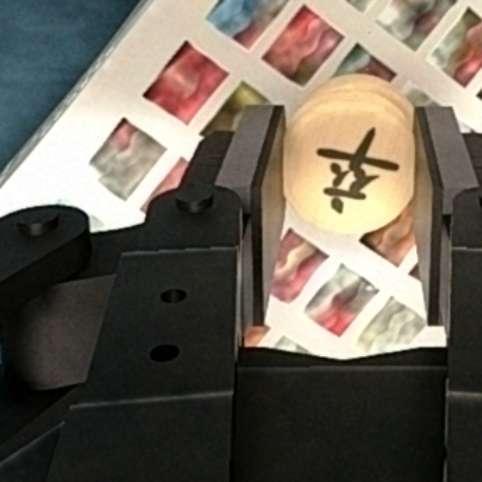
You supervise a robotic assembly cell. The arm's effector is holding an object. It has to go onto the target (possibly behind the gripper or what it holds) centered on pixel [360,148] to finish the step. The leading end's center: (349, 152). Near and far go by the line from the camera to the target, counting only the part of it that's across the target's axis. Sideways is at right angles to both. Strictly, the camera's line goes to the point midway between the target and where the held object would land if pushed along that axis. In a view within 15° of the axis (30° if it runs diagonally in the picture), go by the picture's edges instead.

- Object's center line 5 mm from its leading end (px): (349, 160)
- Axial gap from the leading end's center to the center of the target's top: 1.8 mm
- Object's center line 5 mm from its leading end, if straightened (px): (352, 160)
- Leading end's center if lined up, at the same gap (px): (362, 151)
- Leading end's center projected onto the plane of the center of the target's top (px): (348, 149)
